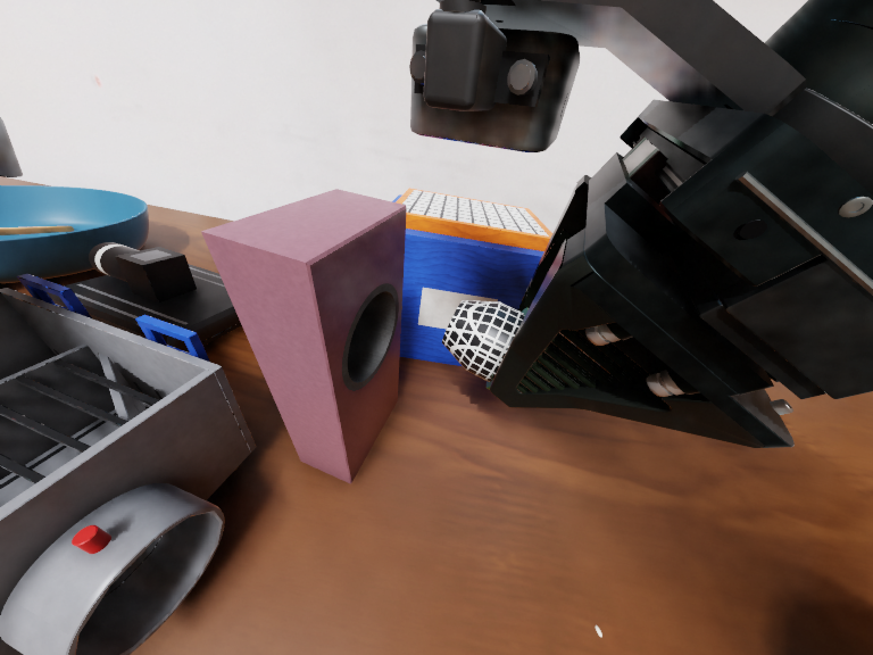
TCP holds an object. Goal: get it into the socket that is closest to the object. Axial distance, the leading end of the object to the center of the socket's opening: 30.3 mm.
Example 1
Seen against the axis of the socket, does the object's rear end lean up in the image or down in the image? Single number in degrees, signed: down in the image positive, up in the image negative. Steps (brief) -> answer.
Leading end at (452, 321)
30 mm back along its center line: (505, 347)
If it were straight, that would be at (509, 339)
The difference has a component of 9.0 px down in the image
At about 1.99 px/mm, that's 9.0 / 1.99 = 4.5 mm
Its rear end leans asin(4.5 / 30) = 9° that way, so its leading end points up in the image
Answer: 9
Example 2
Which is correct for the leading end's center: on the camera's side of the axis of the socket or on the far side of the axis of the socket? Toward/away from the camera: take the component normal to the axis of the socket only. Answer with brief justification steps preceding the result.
Leading end at (452, 321), socket at (374, 337)
Gap along the axis ≈ 30.3 mm
Pushed straight in, it lands at (399, 305)
Its miss has a component of 13.2 px away from the camera
Scale that way ≈ 0.71 px/mm
Offset = 13.2 / 0.71 = 18.6 mm
Answer: far side
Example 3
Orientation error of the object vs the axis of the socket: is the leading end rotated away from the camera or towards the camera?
towards
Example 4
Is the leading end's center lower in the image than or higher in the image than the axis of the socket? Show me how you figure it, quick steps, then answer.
Leading end at (452, 321), socket at (374, 337)
Gap along the axis ≈ 30.3 mm
Pushed straight in, it lands at (399, 305)
Its miss has a component of 37.9 px up in the image
Scale that way ≈ 1.98 px/mm
Offset = 37.9 / 1.98 = 19.1 mm
Answer: higher
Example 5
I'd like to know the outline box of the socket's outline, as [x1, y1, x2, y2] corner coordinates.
[347, 291, 395, 382]
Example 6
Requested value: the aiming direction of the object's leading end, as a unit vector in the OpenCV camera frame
[-0.89, -0.44, 0.13]
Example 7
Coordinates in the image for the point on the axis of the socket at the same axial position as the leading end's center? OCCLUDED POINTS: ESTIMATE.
(435, 357)
